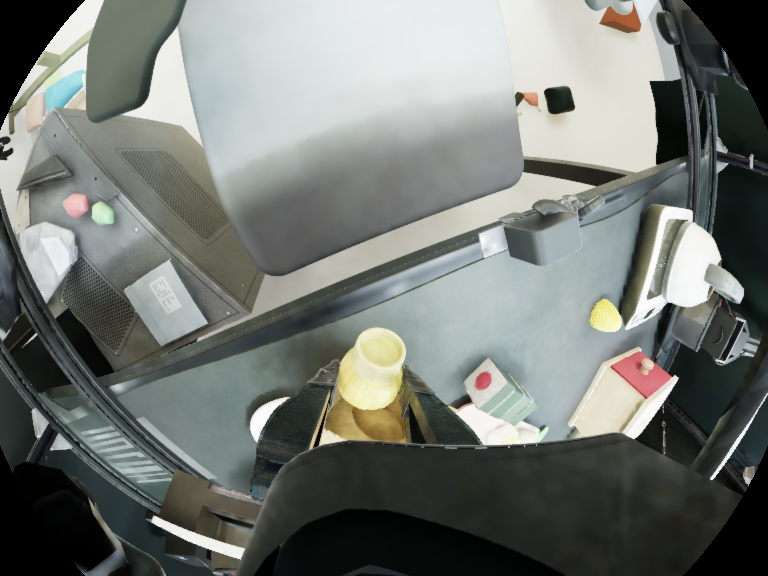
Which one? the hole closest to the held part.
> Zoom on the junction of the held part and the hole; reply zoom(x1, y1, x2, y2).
zoom(220, 270, 430, 480)
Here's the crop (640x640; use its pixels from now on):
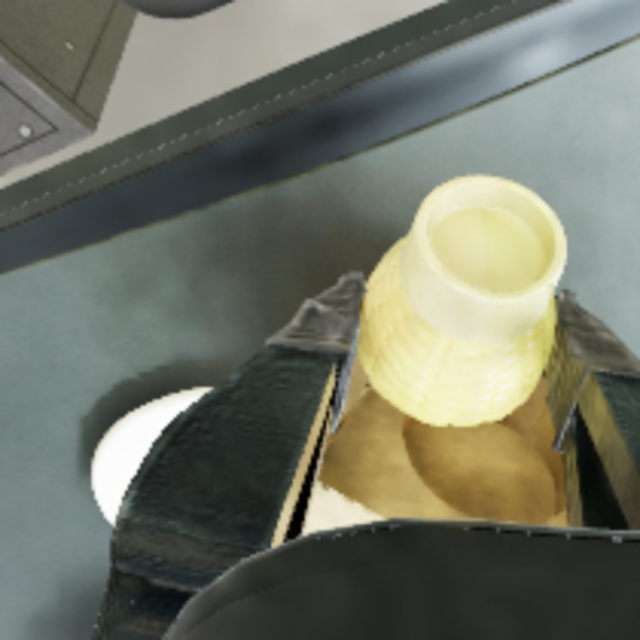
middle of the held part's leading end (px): (448, 342)
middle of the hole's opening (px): (500, 438)
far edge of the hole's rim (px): (530, 369)
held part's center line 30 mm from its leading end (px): (480, 263)
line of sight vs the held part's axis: 29.8°
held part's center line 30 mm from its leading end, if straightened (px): (488, 245)
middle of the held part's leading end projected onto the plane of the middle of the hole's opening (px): (436, 372)

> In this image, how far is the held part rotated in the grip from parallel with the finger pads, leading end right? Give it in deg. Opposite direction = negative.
-2.9

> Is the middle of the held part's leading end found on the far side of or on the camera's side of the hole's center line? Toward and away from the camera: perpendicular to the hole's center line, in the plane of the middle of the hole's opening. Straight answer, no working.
far side

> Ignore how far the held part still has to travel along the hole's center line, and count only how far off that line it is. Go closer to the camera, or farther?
Closer.

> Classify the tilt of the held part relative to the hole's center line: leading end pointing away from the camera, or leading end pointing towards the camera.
away

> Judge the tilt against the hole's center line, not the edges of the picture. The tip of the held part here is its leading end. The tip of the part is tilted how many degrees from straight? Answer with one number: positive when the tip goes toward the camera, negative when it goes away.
-8.9°
